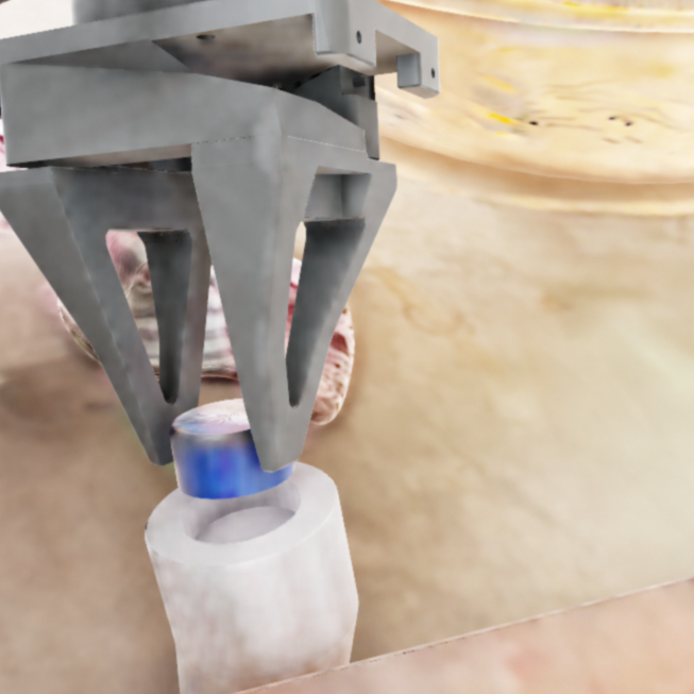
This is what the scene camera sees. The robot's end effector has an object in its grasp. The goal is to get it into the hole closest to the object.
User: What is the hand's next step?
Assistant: Swing the object's back end 4 degrees left and 7 degrees closer to the camera, pivoting on its leading end. Move the object 0.9 mm left and 6.0 mm closer to the camera. Then guide it straight in.

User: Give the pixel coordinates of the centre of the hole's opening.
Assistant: (241, 508)

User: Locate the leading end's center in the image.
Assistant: (236, 474)

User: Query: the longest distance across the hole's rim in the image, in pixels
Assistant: 125

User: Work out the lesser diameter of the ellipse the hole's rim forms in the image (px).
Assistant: 62

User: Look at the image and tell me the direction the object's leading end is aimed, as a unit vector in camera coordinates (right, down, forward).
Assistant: [0.12, 0.96, 0.26]

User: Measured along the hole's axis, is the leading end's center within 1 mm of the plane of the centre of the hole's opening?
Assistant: No

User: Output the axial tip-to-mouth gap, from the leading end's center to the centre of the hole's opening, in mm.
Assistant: 6.3

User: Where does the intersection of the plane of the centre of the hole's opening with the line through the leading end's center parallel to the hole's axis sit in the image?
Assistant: (241, 495)

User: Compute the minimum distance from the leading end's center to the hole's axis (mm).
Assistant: 6.1
